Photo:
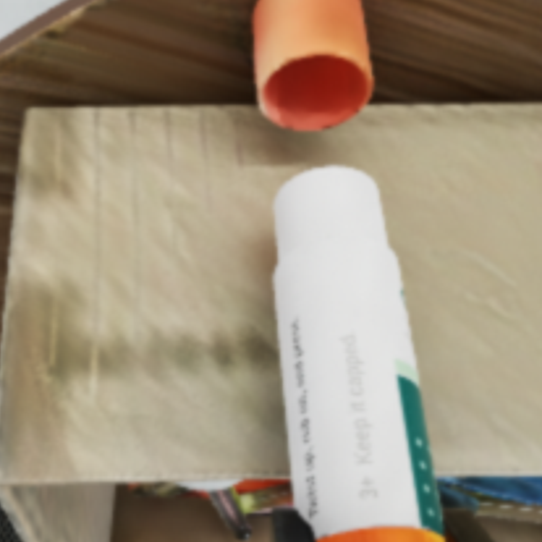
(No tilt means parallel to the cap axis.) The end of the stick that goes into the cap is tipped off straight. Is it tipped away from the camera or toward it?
away
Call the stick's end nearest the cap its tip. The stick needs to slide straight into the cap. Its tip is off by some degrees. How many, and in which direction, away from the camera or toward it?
4 degrees, away from the camera.
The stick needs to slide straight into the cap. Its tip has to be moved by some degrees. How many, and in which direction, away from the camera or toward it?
4 degrees, toward the camera.
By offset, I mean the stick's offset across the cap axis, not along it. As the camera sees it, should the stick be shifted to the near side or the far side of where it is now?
the near side
